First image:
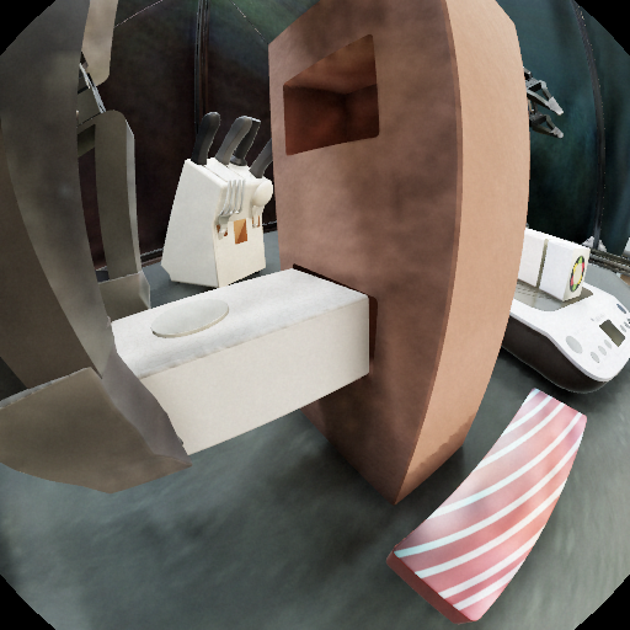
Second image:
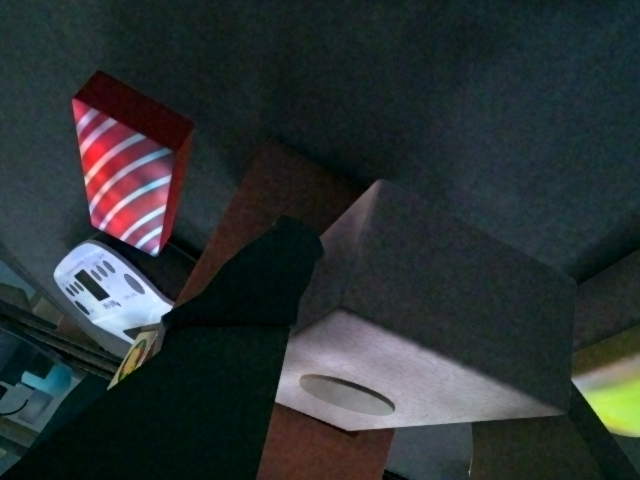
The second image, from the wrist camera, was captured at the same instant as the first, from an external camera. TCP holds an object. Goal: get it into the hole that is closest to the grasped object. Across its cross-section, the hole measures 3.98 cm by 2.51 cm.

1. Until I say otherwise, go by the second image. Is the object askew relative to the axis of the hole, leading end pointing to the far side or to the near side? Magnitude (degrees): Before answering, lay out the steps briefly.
Leading end at (300, 366)
50 mm back along its center line: (395, 326)
If it were straight, that would be at (390, 333)
The difference has a component of 6.7 px to the far side
At about 4.91 px/mm, that's 6.7 / 4.91 = 1.4 mm
Its tail end leans asin(1.4 / 50) = 2° that way, so its leading end points to the near side
Answer: near side, 2°
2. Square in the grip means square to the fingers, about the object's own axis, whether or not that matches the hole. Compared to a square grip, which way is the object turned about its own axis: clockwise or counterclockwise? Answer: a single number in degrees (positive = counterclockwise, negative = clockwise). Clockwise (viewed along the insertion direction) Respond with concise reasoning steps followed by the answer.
Across its leading end, its midline runs from (286, 407) to (312, 328)
Square in the fingers, that would run from (286, 407) to (312, 328)
So it's rolled about 0°
Answer: 0
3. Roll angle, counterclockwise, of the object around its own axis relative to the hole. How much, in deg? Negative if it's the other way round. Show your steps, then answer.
Across its leading end, its midline runs from (286, 407) to (312, 328)
Matched to the hole, that would run from (284, 406) to (314, 329)
So it's rolled about 3° counterclockwise
Answer: +3
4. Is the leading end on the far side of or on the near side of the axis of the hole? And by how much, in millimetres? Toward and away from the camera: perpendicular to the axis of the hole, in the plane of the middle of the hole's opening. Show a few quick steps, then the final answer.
The second image: leading end at (300, 366), hole at (307, 362)
The first image: leading end at (327, 314), hole at (328, 317)
Let g be the gap along the axis, d the offset away from the second image's camera, and s the offset downward in the second image
s ≈ 0.3 mm
In the second image it looks -2.1 mm out along the axis: 0.35 g + 0.94 d = -2.1
In the first image it looks -0.2 mm out along the axis: 0.86 g + 0.5 d + 0.11 s = -0.2
Solving: g = 1.3 mm, d = -2.7 mm
Answer: near side, 2.7 mm
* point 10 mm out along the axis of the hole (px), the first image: (298, 327)
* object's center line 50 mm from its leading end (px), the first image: (150, 377)
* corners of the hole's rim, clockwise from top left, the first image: (292, 262), (378, 299), (371, 385), (297, 329)
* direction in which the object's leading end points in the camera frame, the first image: [0.84, -0.29, 0.45]
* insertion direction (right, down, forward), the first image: [0.84, -0.27, 0.47]
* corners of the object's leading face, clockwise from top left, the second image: (252, 302), (370, 354), (349, 432), (220, 380)
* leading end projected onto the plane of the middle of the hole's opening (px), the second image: (298, 367)
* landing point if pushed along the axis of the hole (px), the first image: (331, 313)
